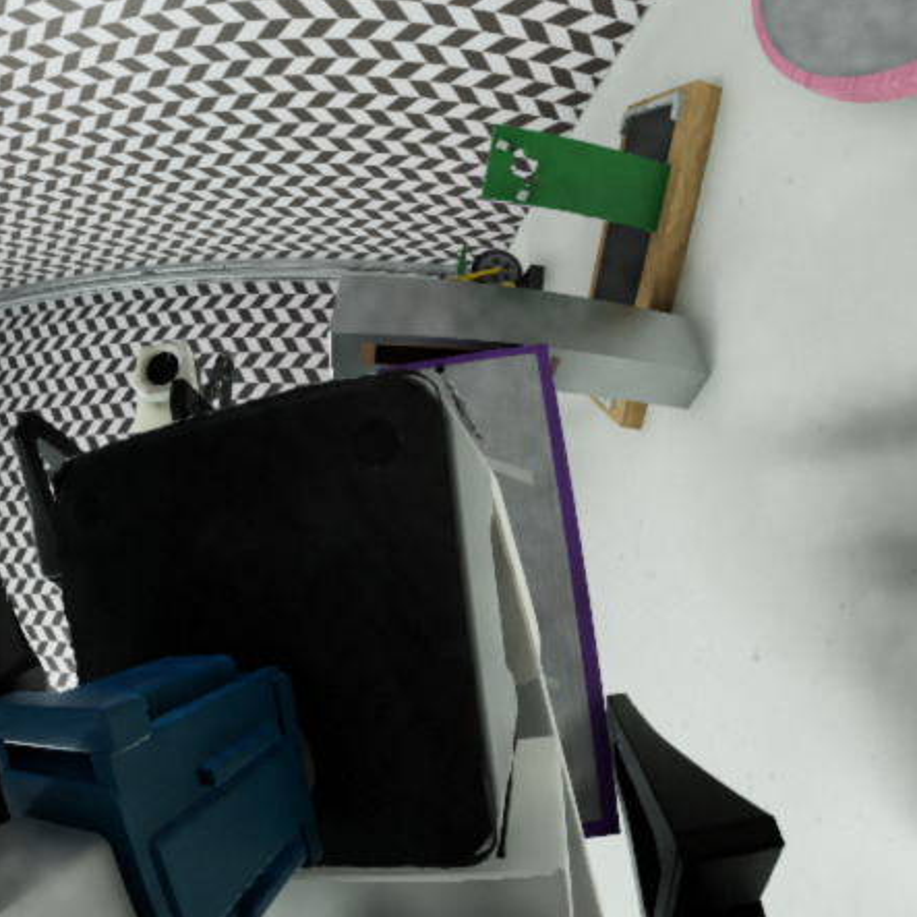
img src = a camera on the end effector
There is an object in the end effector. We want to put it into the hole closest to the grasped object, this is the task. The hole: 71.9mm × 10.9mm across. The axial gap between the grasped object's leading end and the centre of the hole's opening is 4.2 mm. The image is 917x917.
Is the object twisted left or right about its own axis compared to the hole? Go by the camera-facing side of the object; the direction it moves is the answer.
Left
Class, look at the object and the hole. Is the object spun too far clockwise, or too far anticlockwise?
anticlockwise
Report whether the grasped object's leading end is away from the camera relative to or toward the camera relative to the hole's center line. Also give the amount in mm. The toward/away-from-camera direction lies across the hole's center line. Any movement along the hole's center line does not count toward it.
Toward, 2.2 mm
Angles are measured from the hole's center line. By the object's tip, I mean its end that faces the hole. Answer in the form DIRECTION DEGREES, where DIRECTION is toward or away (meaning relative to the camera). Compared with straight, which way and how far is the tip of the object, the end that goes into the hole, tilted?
toward 5
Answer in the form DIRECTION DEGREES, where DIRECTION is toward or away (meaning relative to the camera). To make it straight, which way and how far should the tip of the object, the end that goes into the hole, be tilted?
away 5
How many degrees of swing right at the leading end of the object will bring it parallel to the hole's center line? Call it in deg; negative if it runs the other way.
1
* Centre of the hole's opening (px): (461, 358)
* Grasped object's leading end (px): (461, 361)
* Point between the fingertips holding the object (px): (491, 723)
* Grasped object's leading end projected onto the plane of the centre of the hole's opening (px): (461, 354)
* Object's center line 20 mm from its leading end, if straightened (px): (463, 396)
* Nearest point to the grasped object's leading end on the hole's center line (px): (461, 365)
